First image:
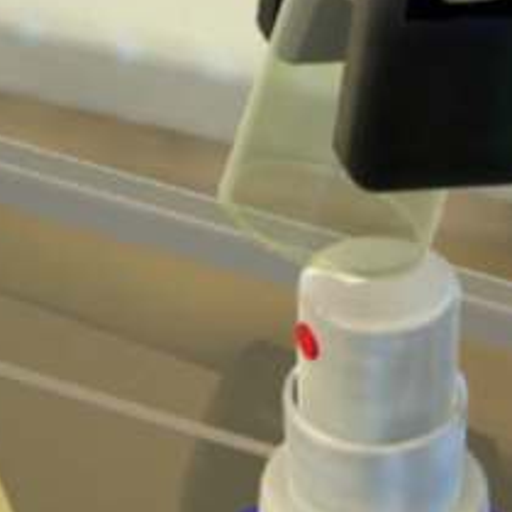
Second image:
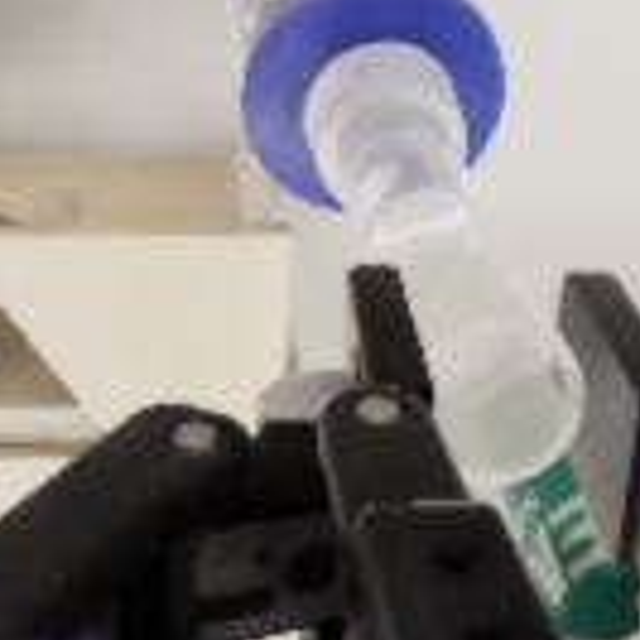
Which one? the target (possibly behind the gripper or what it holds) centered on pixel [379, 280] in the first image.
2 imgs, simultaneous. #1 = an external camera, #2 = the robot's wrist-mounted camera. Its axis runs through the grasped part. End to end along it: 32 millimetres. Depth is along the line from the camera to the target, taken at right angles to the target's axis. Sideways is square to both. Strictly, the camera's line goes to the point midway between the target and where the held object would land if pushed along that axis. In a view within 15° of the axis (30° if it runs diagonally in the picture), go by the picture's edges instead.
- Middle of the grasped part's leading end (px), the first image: [323, 221]
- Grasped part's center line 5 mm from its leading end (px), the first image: [336, 182]
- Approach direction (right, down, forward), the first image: [0.00, 0.80, 0.60]
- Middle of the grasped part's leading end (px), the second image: [453, 326]
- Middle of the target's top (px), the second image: [423, 238]
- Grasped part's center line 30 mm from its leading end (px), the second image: [493, 397]
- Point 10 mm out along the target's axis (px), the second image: [435, 274]
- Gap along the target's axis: 12.5 mm
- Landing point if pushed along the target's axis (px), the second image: [436, 280]
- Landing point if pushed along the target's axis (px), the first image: [323, 310]

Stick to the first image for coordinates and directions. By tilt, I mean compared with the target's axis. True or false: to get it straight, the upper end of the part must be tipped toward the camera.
True

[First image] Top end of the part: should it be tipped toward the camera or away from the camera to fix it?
toward

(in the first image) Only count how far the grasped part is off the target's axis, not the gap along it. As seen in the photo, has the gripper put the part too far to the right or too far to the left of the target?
It has put it too far to the left.

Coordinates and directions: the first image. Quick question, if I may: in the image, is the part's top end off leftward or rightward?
It is off 16° rightward.

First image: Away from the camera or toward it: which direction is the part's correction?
Away from the camera.

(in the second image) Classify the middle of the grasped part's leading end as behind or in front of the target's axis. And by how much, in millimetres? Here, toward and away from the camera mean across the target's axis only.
Behind, 8.3 mm

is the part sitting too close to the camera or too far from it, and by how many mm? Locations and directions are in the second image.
too far from the camera, 8.3 mm
